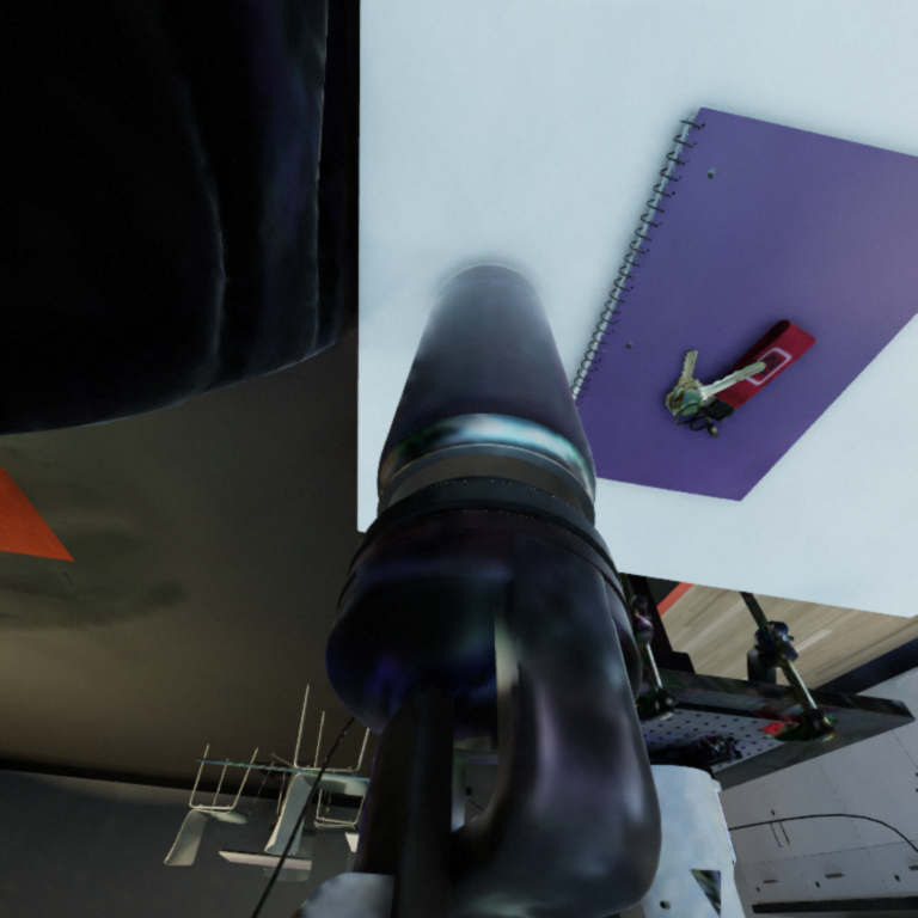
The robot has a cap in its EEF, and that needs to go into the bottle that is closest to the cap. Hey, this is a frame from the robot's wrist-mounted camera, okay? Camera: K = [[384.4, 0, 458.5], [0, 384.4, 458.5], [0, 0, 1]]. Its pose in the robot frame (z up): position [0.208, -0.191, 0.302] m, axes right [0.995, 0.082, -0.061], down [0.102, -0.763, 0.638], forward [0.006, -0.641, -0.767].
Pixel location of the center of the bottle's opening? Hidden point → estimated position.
(483, 529)
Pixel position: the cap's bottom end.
(481, 568)
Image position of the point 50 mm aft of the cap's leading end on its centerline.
(477, 747)
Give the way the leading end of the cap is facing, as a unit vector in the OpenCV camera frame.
[0.07, -0.49, 0.87]
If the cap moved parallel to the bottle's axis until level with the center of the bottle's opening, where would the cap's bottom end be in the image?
(482, 524)
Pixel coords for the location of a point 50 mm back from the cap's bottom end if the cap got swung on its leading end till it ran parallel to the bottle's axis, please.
(478, 764)
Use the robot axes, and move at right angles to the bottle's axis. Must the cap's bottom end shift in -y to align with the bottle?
yes
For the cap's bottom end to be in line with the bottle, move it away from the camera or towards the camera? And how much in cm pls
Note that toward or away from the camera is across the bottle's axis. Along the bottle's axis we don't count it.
away, 0.3 cm
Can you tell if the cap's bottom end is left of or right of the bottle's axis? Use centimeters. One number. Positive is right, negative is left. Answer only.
0.0
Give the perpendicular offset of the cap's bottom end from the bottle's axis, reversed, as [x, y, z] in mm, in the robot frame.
[0.8, -2.9, 0.0]
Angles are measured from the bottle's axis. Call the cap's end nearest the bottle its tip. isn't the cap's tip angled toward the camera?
no
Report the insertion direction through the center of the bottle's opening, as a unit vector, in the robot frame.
[0.00, 0.00, -1.00]
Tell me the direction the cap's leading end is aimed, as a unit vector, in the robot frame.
[0.03, -0.18, -0.98]
